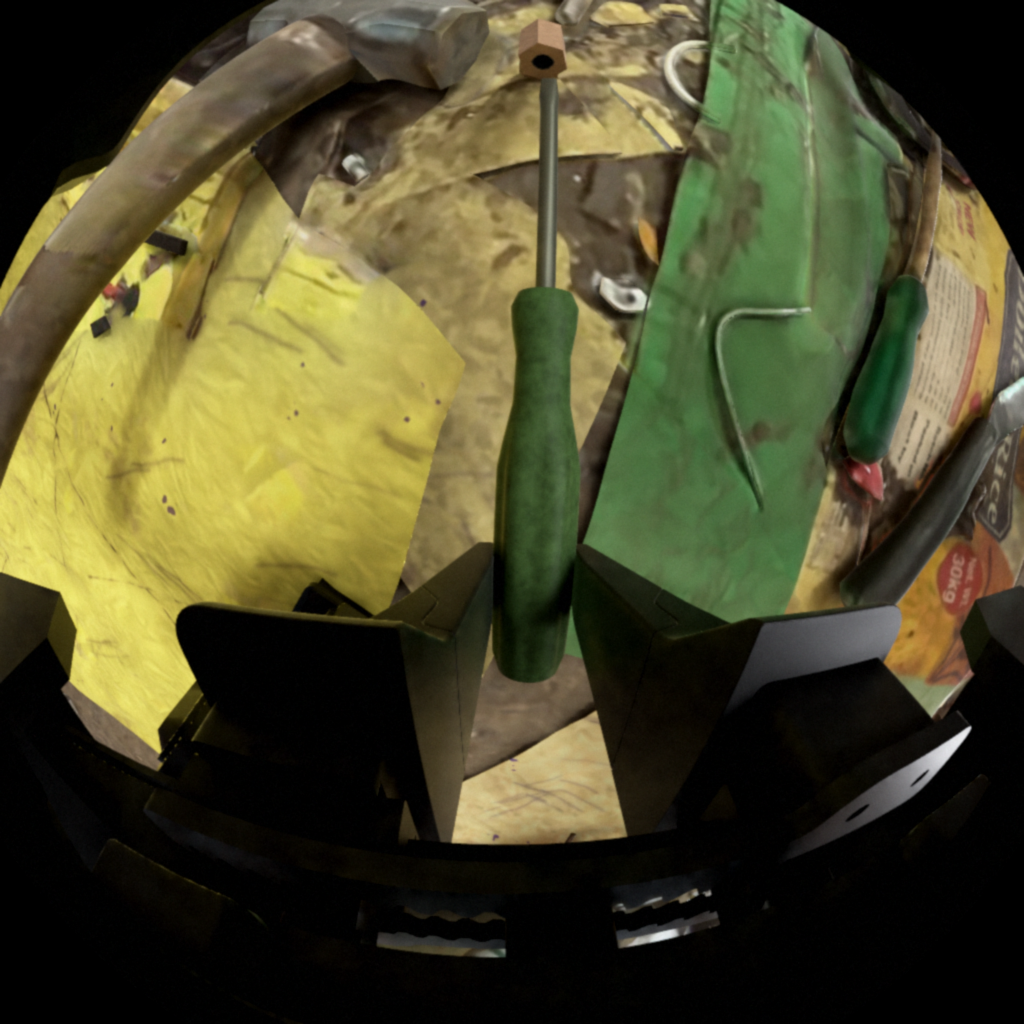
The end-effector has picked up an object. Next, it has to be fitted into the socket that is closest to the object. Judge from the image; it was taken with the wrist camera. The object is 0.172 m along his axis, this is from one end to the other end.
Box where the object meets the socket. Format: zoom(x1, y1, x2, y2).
zoom(490, 0, 660, 170)
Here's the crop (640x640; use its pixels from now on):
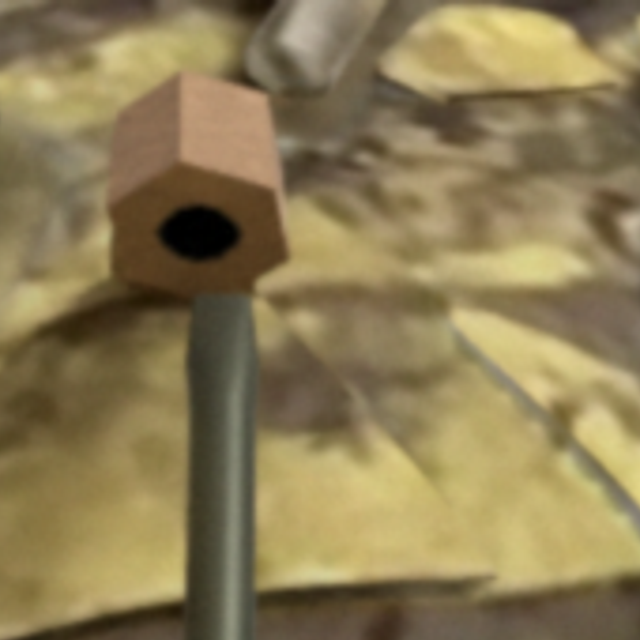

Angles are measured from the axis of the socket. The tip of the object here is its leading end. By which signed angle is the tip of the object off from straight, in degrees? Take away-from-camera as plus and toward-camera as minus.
-18°

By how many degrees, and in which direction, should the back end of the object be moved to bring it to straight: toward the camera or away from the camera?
18°, toward the camera

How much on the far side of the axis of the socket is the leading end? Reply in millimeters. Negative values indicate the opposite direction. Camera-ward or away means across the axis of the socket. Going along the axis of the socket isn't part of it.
-3.7

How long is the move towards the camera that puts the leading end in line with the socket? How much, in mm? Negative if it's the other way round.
-3.7

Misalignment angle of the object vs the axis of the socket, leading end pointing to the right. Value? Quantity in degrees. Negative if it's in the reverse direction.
1
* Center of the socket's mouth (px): (199, 233)
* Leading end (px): (222, 297)
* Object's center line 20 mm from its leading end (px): (221, 470)
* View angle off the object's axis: 44 degrees
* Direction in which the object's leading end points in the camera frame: [0.04, -0.97, -0.24]
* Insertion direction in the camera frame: [0.04, -1.00, 0.08]
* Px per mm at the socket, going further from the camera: 8.8
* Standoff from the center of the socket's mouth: 22.5 mm
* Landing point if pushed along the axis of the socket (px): (219, 201)
